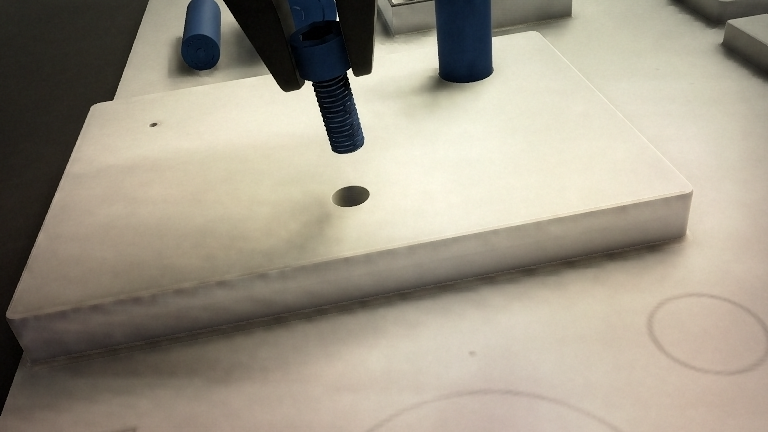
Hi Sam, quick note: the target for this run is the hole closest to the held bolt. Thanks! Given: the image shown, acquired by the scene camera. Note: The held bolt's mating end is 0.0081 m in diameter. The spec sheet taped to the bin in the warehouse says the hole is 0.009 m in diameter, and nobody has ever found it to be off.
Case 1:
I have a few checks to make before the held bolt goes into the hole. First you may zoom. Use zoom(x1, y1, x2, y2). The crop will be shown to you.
zoom(230, 20, 510, 300)
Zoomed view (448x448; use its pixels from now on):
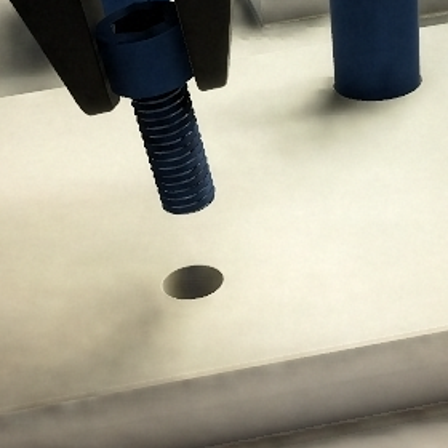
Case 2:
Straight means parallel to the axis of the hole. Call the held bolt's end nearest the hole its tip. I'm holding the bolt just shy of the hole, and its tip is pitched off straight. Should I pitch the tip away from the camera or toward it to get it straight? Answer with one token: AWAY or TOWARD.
TOWARD
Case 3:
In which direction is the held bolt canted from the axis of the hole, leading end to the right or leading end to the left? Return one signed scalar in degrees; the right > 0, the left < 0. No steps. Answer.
6
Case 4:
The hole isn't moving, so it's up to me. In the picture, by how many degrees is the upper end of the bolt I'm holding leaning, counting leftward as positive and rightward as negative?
6°
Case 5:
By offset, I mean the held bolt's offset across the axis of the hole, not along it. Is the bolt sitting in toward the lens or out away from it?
out
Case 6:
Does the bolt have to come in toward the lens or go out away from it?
in
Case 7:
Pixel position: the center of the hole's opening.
(192, 281)
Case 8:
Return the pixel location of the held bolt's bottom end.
(189, 200)
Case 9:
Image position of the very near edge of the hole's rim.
(195, 298)
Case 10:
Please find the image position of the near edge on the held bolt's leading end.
(192, 215)
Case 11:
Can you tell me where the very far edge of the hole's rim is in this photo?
(190, 265)
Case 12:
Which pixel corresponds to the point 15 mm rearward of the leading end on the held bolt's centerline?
(164, 111)
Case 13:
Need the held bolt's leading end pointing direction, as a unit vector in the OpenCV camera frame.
[0.20, 0.76, 0.61]
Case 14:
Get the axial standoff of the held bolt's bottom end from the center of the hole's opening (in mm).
11.3
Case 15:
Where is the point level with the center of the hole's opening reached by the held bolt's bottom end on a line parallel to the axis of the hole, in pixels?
(199, 265)
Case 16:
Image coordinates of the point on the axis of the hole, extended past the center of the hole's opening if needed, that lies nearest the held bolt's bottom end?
(181, 215)
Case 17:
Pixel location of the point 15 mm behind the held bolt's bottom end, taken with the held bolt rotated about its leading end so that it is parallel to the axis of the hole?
(174, 106)
